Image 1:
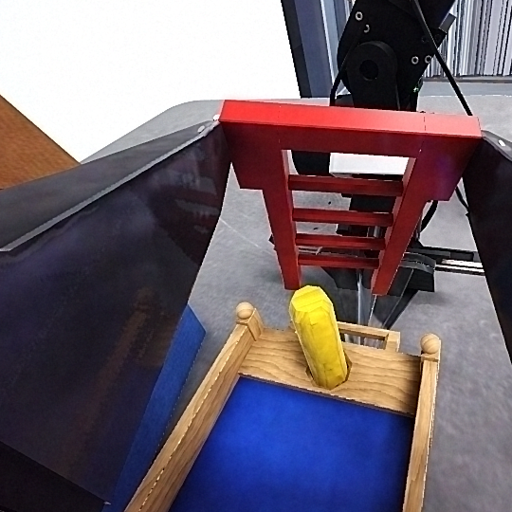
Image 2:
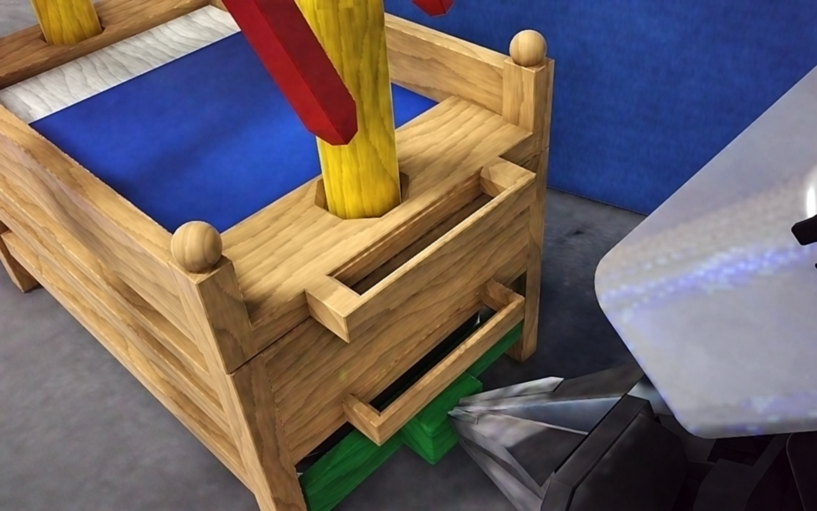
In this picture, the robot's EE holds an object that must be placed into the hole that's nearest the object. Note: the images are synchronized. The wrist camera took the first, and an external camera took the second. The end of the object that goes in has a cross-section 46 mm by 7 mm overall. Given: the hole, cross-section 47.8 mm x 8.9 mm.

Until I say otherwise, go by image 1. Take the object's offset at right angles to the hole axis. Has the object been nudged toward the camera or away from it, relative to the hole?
Toward it
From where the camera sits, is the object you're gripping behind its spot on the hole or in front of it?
In front
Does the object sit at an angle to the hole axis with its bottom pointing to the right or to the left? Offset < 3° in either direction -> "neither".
left
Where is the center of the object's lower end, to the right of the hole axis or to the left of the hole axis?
right
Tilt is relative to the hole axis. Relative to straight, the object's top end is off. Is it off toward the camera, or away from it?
toward
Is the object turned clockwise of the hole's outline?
No.
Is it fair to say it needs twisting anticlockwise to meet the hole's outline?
No
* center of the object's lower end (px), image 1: (335, 289)
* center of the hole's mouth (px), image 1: (341, 332)
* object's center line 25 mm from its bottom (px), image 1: (338, 265)
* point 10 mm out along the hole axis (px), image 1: (338, 321)
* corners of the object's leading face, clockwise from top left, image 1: (289, 281), (382, 286), (382, 296), (288, 291)
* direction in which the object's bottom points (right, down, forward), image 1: [-0.05, 0.50, 0.87]
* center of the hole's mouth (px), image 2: (426, 225)
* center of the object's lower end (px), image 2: (397, 70)
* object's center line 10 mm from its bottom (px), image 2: (372, 24)
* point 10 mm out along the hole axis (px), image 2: (424, 188)
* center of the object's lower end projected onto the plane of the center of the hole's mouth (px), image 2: (410, 229)
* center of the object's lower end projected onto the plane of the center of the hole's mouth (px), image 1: (345, 336)
